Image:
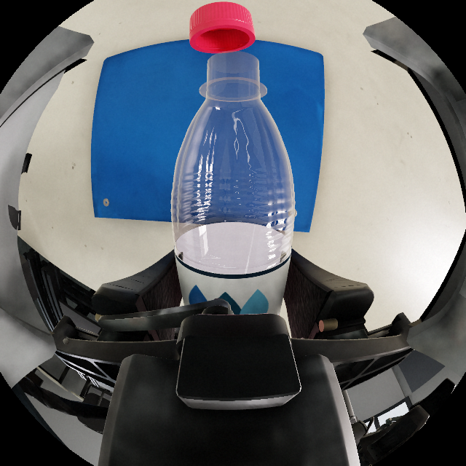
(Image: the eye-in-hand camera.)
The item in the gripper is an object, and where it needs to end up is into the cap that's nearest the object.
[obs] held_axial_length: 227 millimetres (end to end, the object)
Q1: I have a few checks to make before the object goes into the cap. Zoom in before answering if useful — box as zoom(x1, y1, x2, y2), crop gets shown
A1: zoom(120, 0, 370, 250)
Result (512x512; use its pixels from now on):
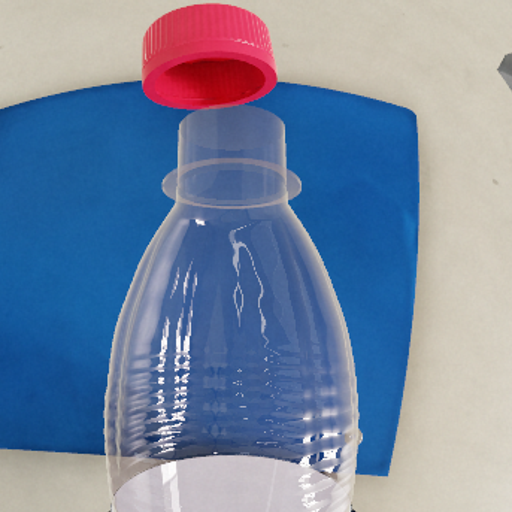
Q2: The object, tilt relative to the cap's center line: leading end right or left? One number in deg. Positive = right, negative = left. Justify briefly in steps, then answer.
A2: Leading end at (232, 129)
50 mm back along its center line: (231, 319)
If it were straight, that would be at (246, 318)
The difference has a component of 15.3 px left
At about 4.19 px/mm, that's 15.3 / 4.19 = 3.7 mm
Its tail end leans asin(3.7 / 50) = 4° that way, so its leading end points right
=> 4
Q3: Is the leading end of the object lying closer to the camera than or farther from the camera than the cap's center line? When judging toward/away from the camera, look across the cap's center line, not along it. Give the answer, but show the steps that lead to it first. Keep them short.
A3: Leading end at (232, 129), cap at (210, 83)
Gap along the axis ≈ 12.9 mm
Pushed straight in, it lands at (228, 88)
Its miss has a component of 6.1 px farther from the camera
Scale that way ≈ 1.75 px/mm
Offset = 6.1 / 1.75 = 3.5 mm
=> Farther
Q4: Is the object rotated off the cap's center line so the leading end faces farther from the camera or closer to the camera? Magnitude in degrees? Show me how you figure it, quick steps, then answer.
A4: If it were straight, the object would be seen about 67° from end-on
It's seen about 60° from end-on
Its tail end leans 67 - 60 = 7° closer to the camera, so its leading end points farther from the camera
=> 7° farther
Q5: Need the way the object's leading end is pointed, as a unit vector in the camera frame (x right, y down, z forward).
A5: [0.00, -0.93, -0.38]
